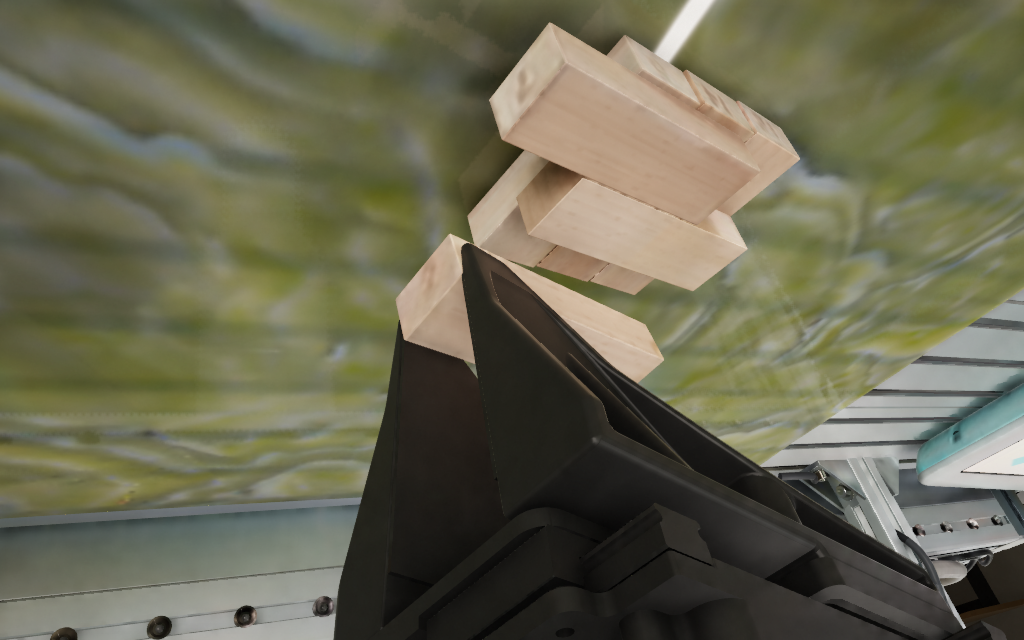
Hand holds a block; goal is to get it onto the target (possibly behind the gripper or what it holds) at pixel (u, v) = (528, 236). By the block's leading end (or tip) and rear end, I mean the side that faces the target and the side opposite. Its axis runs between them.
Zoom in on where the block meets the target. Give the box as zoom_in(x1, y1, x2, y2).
zoom_in(280, 30, 670, 420)
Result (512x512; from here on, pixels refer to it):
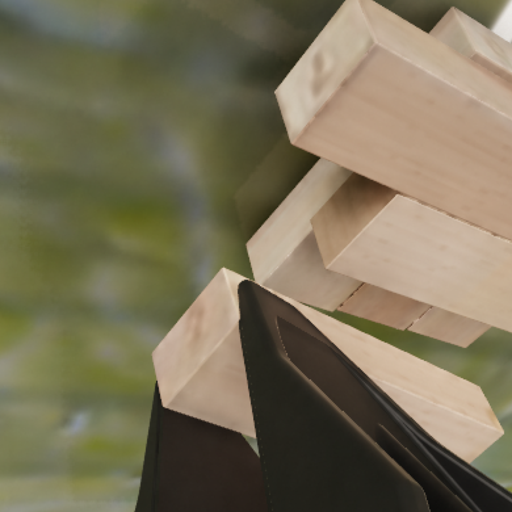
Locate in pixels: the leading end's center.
(329, 371)
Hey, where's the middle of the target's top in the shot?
(325, 270)
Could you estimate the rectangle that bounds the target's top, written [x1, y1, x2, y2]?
[254, 221, 397, 314]
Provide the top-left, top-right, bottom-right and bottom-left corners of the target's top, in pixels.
(318, 221), (397, 251), (332, 314), (254, 289)
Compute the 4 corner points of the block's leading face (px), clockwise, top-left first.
(222, 265), (479, 385), (409, 449), (150, 353)
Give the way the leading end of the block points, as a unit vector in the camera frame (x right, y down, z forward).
[-0.26, -0.70, 0.66]
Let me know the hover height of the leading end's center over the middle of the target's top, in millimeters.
33
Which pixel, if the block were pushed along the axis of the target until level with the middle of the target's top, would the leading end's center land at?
(296, 256)
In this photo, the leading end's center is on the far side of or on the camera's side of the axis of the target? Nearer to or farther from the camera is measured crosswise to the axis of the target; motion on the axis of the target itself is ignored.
camera's side
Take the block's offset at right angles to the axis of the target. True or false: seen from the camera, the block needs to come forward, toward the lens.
False
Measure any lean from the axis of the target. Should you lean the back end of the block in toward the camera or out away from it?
away
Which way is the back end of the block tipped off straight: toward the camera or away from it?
The back end is tipped toward the camera.
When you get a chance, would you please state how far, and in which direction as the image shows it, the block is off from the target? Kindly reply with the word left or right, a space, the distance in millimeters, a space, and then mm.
left 6 mm
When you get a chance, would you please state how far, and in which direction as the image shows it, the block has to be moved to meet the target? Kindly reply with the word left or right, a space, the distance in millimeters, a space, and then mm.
right 6 mm
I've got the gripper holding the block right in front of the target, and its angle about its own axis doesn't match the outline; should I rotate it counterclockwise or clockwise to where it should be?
Rotate it 4° counterclockwise.
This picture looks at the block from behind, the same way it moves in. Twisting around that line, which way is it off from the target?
Clockwise.
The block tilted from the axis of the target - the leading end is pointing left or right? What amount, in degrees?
4° left
